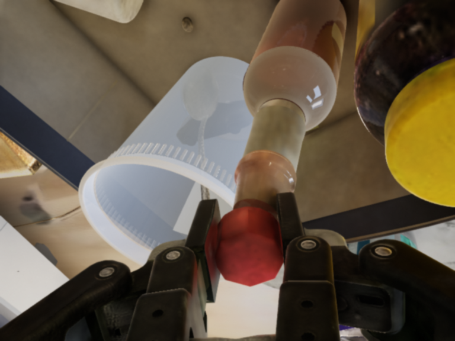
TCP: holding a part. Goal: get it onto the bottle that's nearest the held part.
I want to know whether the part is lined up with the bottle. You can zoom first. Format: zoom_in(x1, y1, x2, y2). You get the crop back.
zoom_in(180, 190, 300, 310)
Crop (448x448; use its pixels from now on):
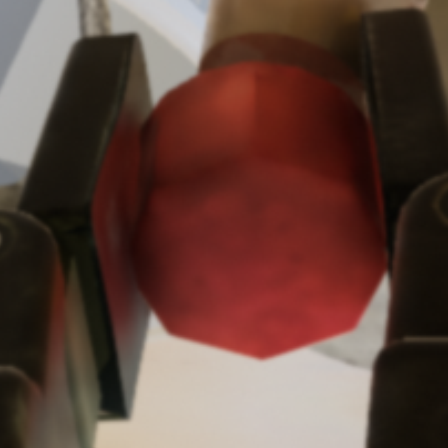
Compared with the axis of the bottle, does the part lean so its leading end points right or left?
Left
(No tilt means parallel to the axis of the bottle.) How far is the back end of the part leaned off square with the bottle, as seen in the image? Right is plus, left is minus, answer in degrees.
9.9°
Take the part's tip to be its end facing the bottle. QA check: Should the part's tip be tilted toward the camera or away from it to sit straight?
The tip should be tilted 16.4° toward the camera.
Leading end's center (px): [256, 162]
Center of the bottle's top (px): [281, 92]
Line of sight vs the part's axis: 39.0°
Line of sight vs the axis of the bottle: 51.5°
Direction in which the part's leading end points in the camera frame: [0.04, -0.50, 0.86]
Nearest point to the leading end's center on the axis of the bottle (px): [261, 165]
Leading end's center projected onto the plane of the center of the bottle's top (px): [277, 89]
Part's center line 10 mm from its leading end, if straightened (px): [233, 245]
